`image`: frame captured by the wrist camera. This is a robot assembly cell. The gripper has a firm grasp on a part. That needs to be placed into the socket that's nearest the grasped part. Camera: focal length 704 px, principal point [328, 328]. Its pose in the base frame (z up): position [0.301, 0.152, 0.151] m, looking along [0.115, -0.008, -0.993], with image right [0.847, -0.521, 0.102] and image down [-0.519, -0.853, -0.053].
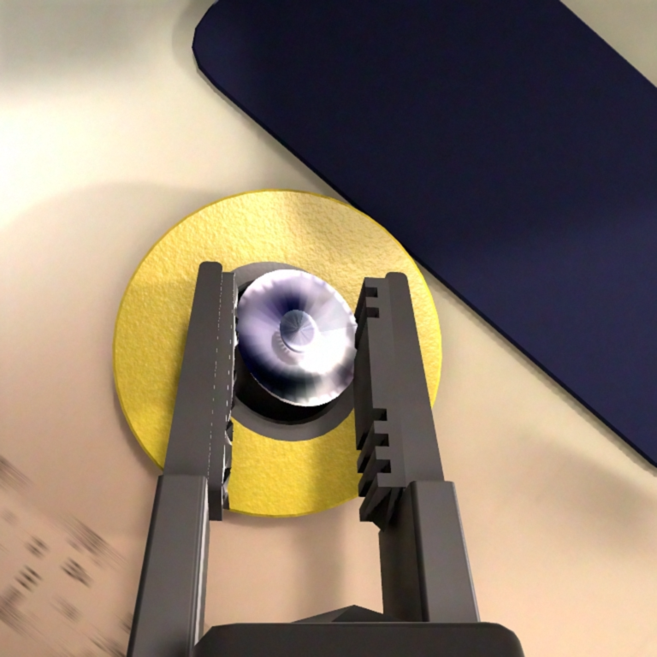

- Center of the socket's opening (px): [281, 351]
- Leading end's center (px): [297, 343]
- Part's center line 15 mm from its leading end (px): [303, 338]

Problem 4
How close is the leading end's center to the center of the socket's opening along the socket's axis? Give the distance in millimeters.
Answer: Unclear when looking along the axis: roughly 0 to 14 mm. A look from the side would help.
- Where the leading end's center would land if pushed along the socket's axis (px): [295, 344]
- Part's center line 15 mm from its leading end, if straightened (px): [303, 340]

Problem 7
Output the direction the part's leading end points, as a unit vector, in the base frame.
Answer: [-0.01, -0.02, -1.00]

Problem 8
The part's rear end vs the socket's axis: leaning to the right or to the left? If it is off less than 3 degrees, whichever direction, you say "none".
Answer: none

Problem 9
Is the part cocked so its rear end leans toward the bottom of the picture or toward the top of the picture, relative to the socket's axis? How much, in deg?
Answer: Up, 1 degree

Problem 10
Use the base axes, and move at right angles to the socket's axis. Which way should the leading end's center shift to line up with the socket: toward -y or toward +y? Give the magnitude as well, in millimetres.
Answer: +y, 0.4 mm

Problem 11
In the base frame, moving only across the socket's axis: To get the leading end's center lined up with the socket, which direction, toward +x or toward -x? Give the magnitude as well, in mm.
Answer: -x, 3.2 mm

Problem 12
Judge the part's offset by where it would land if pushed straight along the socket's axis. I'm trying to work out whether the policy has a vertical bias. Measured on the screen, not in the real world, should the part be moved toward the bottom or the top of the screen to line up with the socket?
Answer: Bottom

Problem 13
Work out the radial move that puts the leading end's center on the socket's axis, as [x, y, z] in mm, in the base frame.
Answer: [-3.2, 0.4, 0.0]

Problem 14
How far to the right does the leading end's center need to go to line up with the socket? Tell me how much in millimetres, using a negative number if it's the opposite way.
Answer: -2.9

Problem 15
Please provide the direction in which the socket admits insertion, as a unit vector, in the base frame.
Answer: [0.00, 0.00, -1.00]
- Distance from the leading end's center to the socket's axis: 3.2 mm
